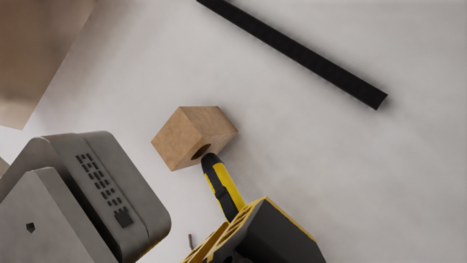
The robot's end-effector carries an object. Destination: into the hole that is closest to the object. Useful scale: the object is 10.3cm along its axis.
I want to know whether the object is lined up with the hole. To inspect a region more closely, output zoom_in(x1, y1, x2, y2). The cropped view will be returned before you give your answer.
zoom_in(190, 110, 300, 220)
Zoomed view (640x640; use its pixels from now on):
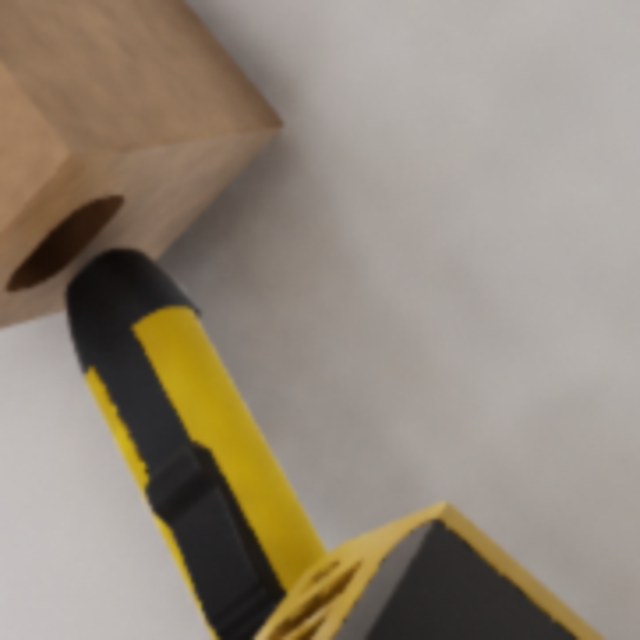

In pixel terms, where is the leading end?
[102, 270]

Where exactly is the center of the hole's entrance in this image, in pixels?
[64, 243]

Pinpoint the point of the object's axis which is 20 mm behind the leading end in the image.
[181, 420]

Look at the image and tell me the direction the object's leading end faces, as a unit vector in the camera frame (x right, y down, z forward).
[-0.46, -0.76, 0.46]

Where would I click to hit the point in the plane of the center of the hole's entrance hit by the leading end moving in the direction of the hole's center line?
[91, 255]

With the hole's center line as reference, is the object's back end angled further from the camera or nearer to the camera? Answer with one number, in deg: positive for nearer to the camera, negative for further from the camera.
10

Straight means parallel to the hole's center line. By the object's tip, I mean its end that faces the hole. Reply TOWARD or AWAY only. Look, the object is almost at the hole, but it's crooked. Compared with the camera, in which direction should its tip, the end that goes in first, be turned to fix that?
TOWARD

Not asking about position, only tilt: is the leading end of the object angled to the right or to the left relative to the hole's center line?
right

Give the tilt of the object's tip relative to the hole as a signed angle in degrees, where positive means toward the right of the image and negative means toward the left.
+8°

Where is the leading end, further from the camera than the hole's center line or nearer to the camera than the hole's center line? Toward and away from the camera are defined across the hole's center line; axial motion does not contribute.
further

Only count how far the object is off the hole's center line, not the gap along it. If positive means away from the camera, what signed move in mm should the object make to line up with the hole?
-9.8 mm

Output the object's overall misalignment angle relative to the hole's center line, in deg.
13
